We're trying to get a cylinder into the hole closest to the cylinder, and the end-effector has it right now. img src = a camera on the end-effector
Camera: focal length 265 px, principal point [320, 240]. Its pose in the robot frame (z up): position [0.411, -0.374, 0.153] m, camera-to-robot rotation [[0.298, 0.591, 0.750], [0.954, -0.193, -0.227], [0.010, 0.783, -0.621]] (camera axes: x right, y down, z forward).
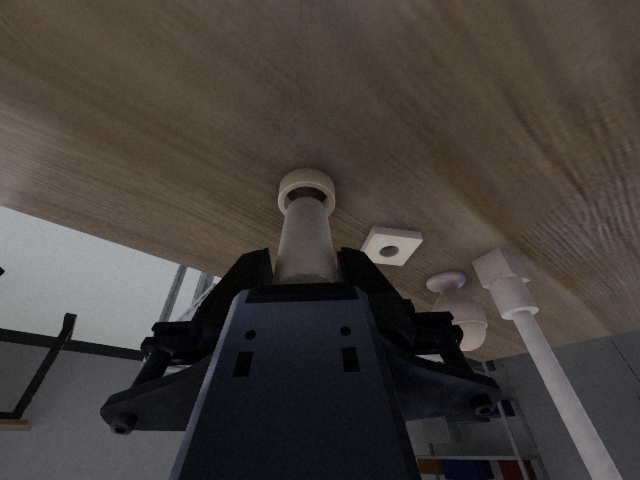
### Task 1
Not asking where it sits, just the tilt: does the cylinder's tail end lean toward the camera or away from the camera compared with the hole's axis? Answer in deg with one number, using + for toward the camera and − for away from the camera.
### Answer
+24
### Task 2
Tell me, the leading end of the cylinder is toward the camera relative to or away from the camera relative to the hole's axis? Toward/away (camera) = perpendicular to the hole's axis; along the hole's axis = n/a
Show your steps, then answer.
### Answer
Leading end at [306, 216], hole at [306, 204]
Gap along the axis ≈ 9.0 mm
Pushed straight in, it lands at [306, 207]
Its miss has a component of 2.6 px away from the camera
Scale that way ≈ 1.0 px/mm
Offset = 2.6 / 1.0 = 2.6 mm
Final answer: Away
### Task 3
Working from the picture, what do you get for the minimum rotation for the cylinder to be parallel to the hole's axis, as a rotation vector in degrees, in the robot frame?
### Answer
[9, 22, 0]
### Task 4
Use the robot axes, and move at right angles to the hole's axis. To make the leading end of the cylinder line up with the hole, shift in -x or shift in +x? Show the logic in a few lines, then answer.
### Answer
Move right ≈ -0.1 mm, along [0.36, 0.93, 0.00]
Move away from the camera ≈ -2.6 mm, along [0.93, -0.36, 0.00]
x: -0.1 × 0.36 + -2.6 × 0.93 = -2.5 mm
Final answer: -x
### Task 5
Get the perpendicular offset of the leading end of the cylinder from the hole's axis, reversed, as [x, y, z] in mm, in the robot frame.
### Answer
[-2.5, 0.8, 0.0]
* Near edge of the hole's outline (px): [307, 186]
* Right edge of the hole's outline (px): [329, 205]
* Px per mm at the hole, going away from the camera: 1.0
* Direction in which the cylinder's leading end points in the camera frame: [-0.04, -0.46, 0.89]
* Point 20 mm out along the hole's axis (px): [306, 225]
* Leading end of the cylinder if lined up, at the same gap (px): [306, 213]
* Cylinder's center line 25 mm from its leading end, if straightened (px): [305, 244]
